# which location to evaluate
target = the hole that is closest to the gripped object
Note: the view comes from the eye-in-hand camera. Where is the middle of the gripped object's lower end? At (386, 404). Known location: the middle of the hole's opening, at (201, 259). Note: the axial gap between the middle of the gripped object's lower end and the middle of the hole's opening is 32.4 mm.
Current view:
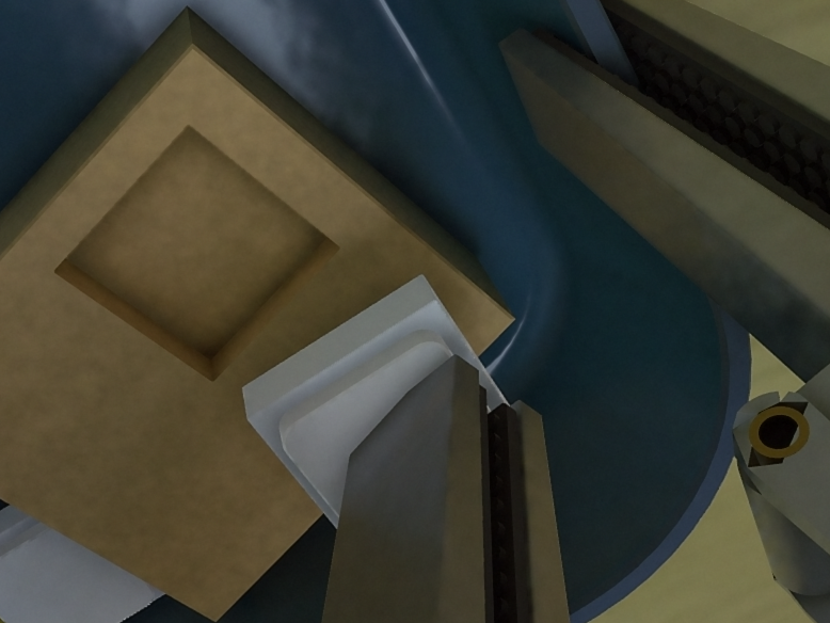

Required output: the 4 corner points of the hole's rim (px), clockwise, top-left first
(188, 123), (341, 247), (212, 382), (52, 271)
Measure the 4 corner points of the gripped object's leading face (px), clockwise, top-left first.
(241, 387), (421, 272), (519, 420), (353, 526)
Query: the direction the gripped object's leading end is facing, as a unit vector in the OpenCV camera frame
[-0.27, -0.40, 0.87]
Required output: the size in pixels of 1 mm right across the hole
6.2
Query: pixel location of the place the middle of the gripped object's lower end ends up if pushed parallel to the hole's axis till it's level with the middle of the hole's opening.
(354, 314)
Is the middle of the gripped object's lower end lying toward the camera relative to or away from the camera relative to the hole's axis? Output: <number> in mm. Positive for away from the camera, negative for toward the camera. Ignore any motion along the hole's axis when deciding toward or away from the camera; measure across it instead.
17
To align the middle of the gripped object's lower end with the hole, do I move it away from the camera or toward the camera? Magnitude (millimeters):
Toward, 17 mm
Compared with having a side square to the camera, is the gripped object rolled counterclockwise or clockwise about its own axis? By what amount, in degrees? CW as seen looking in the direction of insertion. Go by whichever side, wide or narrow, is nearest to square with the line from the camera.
Counterclockwise, 14°
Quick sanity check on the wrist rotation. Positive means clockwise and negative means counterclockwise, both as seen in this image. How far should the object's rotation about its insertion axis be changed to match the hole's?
-15°
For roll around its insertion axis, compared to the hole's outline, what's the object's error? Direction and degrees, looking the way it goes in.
Clockwise 15°
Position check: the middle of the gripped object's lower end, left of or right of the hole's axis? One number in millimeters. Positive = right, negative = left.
23
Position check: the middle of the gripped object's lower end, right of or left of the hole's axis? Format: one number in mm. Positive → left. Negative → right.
-23
